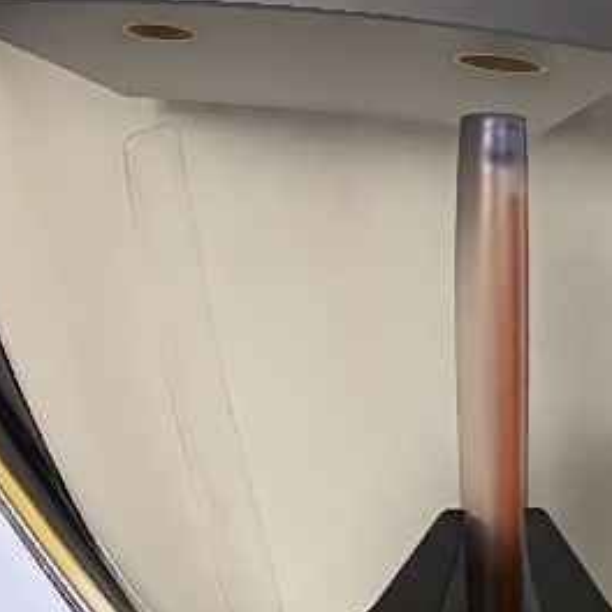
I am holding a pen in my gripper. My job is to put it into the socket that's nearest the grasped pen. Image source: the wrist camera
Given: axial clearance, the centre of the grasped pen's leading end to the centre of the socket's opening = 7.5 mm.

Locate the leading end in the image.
x=492, y=118
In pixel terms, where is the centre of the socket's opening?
x=500, y=64
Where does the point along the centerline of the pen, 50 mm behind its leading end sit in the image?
x=494, y=473
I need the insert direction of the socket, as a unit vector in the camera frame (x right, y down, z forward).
[0.12, -0.98, -0.15]
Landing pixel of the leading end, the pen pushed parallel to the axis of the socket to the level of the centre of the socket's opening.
x=499, y=66
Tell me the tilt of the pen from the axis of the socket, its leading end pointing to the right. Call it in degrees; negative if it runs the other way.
-7.1
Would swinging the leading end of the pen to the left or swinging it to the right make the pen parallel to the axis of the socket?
Right
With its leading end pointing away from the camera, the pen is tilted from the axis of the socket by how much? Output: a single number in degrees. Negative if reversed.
3.5
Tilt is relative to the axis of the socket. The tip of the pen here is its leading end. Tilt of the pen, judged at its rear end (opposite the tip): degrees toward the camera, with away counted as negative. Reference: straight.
3.5°
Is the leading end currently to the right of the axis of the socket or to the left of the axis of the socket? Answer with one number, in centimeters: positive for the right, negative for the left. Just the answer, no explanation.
-0.01
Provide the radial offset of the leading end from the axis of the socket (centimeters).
0.15 cm
